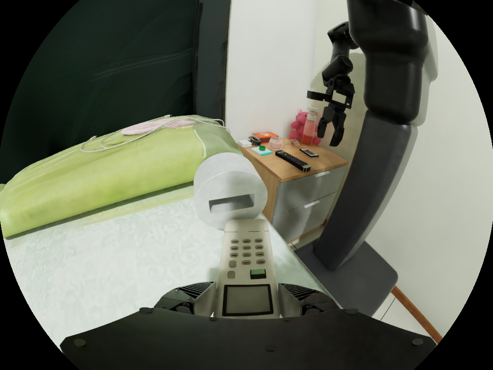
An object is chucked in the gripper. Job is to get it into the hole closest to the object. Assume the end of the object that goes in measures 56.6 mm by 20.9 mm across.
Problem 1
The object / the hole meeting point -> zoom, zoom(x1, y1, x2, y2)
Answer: zoom(140, 120, 360, 340)
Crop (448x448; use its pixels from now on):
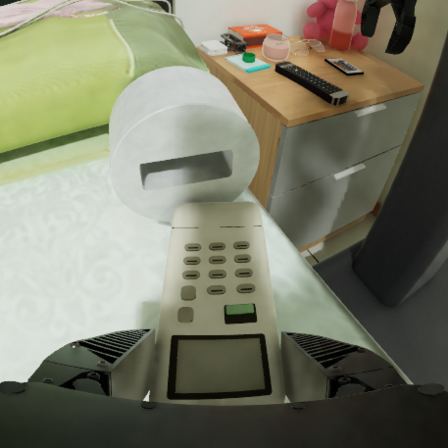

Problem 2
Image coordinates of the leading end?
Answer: (217, 212)

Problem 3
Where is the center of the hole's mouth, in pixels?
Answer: (187, 170)

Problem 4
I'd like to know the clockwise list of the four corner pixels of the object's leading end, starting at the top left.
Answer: (179, 201), (253, 199), (253, 221), (182, 223)

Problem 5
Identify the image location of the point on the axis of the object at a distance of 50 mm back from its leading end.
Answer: (217, 267)

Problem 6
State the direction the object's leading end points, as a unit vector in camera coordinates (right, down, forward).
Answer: [0.00, -0.45, 0.89]

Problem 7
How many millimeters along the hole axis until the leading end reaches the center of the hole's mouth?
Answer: 7.4 mm

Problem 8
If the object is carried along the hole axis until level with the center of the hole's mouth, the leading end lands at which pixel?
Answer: (214, 204)

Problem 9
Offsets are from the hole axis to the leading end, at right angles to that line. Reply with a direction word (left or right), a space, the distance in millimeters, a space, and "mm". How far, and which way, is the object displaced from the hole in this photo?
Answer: right 9.6 mm

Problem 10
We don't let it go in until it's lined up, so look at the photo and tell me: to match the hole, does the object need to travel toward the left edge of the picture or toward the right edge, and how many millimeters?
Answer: Toward the left edge, 9.6 mm

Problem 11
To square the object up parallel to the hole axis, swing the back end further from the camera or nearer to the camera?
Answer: Further

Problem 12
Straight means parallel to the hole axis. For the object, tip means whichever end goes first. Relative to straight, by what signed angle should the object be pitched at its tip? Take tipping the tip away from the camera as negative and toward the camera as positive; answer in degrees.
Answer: +11.1°

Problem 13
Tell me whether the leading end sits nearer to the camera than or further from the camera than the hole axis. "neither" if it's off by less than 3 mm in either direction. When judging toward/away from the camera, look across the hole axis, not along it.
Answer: Further

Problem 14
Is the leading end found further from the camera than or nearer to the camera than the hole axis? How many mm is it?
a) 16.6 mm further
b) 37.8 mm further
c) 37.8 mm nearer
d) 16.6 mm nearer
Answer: b

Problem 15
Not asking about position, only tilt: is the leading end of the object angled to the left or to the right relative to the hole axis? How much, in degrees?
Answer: Right, 12.6 degrees

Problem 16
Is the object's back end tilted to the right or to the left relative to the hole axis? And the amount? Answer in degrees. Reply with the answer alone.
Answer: Left, 12.6 degrees
